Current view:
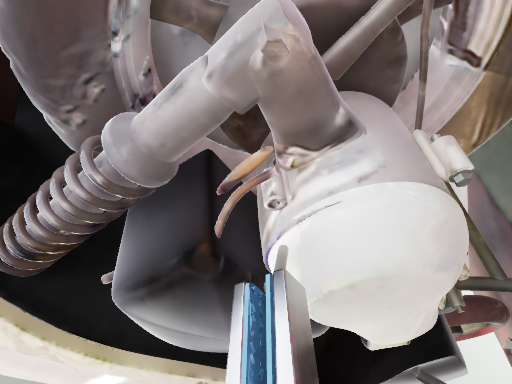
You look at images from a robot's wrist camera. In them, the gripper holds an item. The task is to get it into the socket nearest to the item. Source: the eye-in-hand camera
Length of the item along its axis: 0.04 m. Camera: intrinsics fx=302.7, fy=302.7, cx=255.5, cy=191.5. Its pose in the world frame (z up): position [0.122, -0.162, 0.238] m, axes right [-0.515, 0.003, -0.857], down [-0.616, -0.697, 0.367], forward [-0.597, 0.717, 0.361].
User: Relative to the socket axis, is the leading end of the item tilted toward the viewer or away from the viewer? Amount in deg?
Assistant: Away, 33°

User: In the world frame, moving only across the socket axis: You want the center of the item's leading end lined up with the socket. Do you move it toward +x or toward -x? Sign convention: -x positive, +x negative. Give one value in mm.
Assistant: -1

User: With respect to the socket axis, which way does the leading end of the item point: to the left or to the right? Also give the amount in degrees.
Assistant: Right, 10°

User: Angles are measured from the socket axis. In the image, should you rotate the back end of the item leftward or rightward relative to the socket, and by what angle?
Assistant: Rightward, 10°
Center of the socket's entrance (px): (275, 204)

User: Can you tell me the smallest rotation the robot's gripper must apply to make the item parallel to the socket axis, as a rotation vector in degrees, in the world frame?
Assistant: [-2, 0, -34]
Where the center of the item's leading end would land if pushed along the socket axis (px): (276, 205)
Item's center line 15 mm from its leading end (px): (280, 263)

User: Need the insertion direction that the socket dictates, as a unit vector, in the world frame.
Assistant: [0.18, 0.98, 0.00]
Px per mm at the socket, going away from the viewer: 0.9

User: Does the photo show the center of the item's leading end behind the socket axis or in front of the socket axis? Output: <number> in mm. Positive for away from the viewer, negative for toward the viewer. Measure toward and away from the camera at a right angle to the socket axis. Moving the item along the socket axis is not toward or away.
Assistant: +1
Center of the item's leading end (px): (283, 248)
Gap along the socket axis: 30 mm

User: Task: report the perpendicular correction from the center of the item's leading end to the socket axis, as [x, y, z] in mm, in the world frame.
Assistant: [0.8, -0.1, 0.2]
